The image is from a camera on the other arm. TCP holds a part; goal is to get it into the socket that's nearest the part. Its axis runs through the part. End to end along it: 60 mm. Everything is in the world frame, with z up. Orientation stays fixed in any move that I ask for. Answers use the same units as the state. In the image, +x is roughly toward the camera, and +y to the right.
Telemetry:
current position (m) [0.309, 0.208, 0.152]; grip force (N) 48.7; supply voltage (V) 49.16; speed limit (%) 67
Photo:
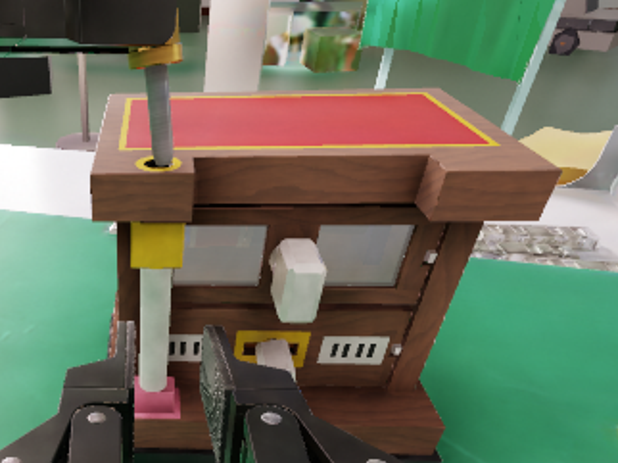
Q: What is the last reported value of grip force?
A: 48.7 N
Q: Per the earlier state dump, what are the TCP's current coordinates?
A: [0.309, 0.208, 0.152]
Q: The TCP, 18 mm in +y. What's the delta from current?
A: [0.000, 0.018, 0.000]
